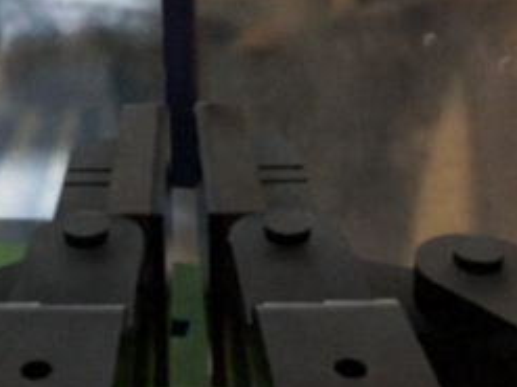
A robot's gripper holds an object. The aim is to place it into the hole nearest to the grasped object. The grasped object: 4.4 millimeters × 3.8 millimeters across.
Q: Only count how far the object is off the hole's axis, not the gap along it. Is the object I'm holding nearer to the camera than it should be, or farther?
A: It's nearer than it should be.

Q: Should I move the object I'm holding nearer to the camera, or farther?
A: I should move it farther.

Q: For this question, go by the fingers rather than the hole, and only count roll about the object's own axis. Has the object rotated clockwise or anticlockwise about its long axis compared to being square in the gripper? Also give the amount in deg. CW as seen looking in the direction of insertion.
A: Unclear from this view: somewhere between 34° clockwise and 5° clockwise. I'd look again from closer, or from another side.

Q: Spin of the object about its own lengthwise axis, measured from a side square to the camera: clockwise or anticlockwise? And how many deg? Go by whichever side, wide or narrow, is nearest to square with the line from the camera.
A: Can't tell exactly from this view: somewhere between 27° clockwise and 3° anticlockwise. I'd look again from closer, or from another side.

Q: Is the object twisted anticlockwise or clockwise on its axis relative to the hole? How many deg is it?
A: Unclear from this view: somewhere between 3° clockwise and 26° anticlockwise. I'd look again from closer, or from another side.

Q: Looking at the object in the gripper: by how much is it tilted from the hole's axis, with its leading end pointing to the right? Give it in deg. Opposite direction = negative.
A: 1

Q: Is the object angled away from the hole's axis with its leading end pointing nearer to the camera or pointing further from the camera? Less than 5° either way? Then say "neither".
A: neither
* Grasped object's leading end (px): [183, 183]
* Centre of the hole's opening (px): [171, 327]
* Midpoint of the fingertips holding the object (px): [183, 186]
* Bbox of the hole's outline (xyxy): [152, 316, 190, 338]
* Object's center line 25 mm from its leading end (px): [179, 19]

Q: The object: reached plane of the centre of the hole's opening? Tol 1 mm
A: No
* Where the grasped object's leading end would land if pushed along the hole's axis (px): [185, 337]
